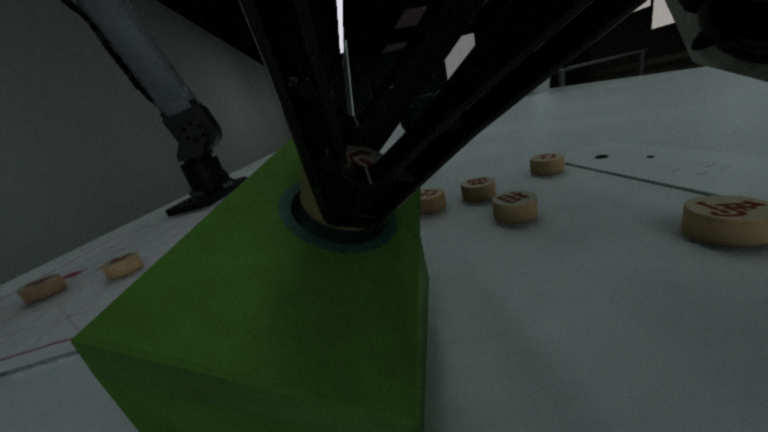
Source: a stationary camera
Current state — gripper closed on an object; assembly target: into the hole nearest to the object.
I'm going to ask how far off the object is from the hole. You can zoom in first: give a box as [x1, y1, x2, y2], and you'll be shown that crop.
[260, 110, 450, 300]
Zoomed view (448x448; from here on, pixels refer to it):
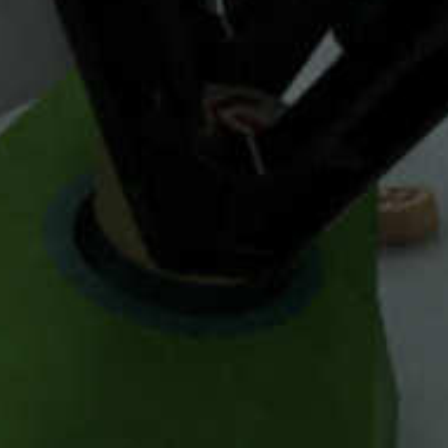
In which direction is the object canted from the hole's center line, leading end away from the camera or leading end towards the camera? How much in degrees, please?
1.5° away
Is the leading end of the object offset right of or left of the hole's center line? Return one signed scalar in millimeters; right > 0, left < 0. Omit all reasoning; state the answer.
+0.9
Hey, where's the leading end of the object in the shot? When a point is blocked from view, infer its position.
x=202, y=218
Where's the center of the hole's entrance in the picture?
x=190, y=236
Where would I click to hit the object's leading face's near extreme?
x=187, y=286
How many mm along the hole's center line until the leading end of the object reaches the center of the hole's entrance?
2.8 mm
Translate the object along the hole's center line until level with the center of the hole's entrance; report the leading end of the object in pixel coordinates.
x=198, y=237
